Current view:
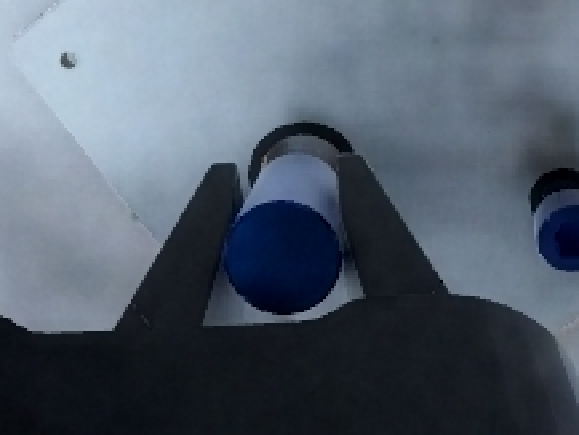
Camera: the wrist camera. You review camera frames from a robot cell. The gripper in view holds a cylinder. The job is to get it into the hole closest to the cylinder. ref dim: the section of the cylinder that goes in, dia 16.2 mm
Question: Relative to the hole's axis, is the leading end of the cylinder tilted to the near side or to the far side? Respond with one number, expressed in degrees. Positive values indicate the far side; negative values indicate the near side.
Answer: 13

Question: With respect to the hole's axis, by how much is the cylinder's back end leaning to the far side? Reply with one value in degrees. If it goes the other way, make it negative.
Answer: -13

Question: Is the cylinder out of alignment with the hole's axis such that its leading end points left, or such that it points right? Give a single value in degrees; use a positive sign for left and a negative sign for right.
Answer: 1

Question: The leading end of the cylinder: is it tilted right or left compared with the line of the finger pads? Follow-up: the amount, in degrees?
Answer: right, 1 degree

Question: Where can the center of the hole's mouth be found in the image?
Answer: (304,177)

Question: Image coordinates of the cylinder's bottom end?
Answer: (298,196)

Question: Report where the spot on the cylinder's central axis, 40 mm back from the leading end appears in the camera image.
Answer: (285,242)

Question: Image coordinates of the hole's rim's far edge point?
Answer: (291,216)

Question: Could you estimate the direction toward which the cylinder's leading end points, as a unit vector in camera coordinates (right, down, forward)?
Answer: [-0.04, -0.07, 1.00]

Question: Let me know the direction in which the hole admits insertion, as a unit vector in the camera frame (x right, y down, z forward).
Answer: [0.05, -0.28, 0.96]

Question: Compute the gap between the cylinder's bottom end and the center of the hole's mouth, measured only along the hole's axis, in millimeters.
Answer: 8.9 mm

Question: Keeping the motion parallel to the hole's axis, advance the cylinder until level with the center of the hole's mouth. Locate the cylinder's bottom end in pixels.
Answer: (303,179)

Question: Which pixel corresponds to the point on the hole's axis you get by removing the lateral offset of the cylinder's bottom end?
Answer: (298,195)
